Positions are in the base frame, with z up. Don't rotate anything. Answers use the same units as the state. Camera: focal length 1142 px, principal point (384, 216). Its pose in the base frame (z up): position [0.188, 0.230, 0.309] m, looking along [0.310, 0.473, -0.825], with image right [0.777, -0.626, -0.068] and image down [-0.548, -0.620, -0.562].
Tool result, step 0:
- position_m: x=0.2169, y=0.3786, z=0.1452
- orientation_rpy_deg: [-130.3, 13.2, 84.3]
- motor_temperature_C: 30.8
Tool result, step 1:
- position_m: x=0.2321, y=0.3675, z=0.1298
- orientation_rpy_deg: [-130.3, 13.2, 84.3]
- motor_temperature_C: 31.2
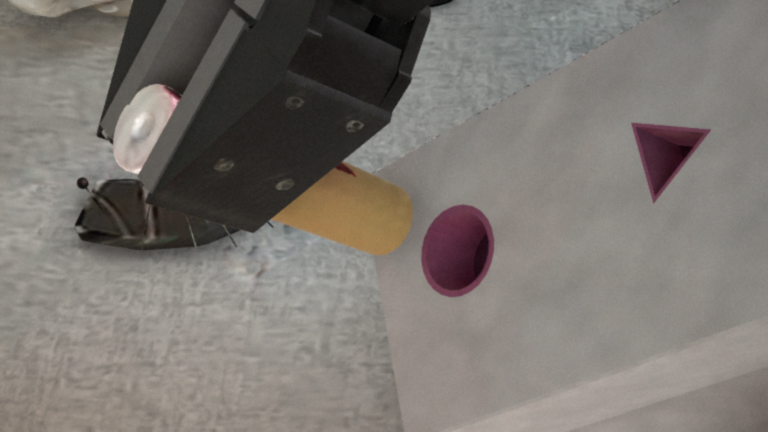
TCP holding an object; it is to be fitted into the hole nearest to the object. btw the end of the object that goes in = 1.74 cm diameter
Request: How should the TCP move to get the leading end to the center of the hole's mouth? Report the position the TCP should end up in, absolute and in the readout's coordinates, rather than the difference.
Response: x=0.2427, y=0.3545, z=0.1209
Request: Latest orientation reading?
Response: [-130.3, 13.2, 84.3]
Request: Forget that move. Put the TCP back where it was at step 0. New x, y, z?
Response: x=0.2169, y=0.3786, z=0.1452
